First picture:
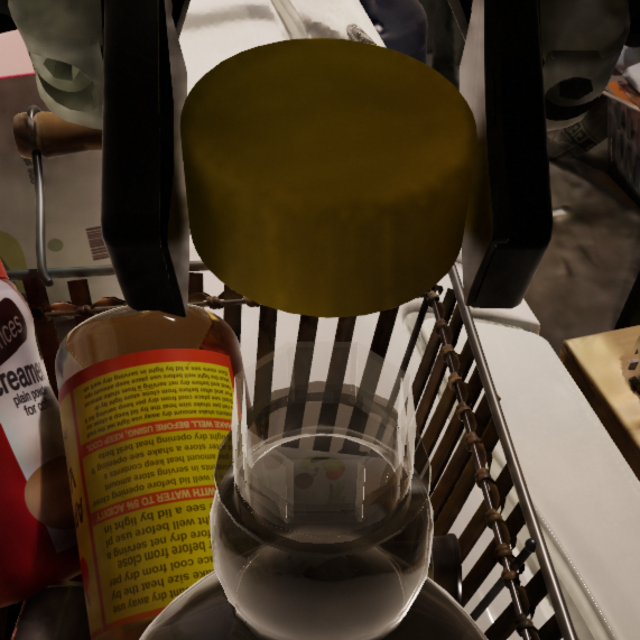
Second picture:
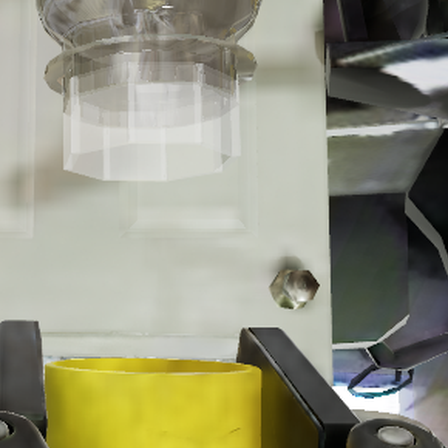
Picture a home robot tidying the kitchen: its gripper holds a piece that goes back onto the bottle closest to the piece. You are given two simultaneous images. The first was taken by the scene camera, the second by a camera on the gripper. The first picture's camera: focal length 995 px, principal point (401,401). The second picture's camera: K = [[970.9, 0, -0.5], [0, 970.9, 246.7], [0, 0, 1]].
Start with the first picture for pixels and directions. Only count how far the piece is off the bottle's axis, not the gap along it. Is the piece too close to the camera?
Yes.

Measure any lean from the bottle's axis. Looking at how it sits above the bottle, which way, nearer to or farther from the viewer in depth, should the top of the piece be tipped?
Away from the viewer

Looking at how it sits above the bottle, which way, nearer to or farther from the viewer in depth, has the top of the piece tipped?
Toward the viewer

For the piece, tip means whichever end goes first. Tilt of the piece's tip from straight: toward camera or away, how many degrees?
Away, 6°
